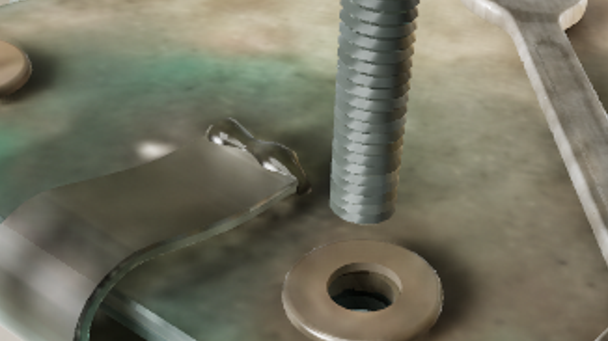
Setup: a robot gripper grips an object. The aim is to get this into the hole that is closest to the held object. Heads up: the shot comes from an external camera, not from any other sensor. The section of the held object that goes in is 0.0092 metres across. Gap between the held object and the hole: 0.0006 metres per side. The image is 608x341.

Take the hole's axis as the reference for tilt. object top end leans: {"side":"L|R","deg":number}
{"side":"R","deg":3}
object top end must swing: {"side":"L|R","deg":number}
{"side":"L","deg":3}
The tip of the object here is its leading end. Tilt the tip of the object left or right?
Right
